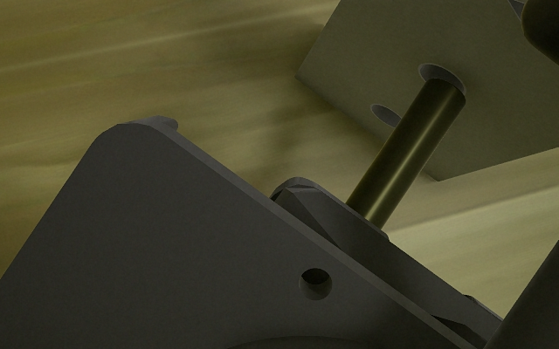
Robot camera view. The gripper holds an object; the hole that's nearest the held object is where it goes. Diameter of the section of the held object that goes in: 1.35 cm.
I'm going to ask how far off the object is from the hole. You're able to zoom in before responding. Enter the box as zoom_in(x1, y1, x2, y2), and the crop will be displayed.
zoom_in(330, 50, 520, 240)
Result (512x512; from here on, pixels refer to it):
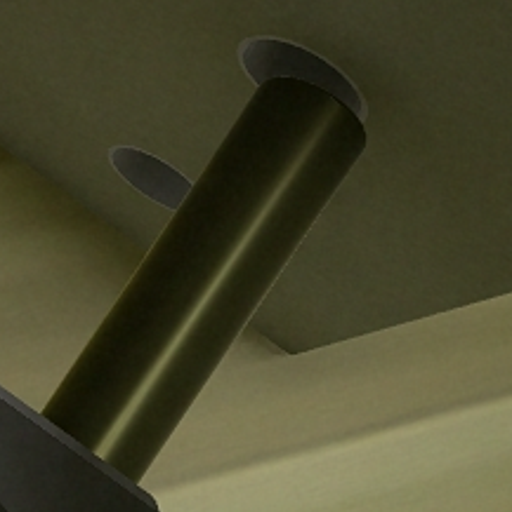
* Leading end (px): (314, 112)
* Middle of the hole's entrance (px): (301, 82)
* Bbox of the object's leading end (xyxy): [260, 72, 370, 150]
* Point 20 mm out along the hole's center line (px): (211, 217)
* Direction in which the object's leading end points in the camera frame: [0.56, -0.80, 0.21]
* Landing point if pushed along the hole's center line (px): (344, 68)
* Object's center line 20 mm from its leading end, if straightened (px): (220, 254)
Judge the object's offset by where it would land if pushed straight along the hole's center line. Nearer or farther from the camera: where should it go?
farther
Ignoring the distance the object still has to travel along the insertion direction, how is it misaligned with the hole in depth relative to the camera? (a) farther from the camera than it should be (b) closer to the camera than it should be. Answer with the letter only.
b
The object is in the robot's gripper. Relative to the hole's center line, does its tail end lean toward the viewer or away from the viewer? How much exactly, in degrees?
1 degree toward
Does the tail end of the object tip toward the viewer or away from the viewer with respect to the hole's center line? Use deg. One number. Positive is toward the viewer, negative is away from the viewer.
+1
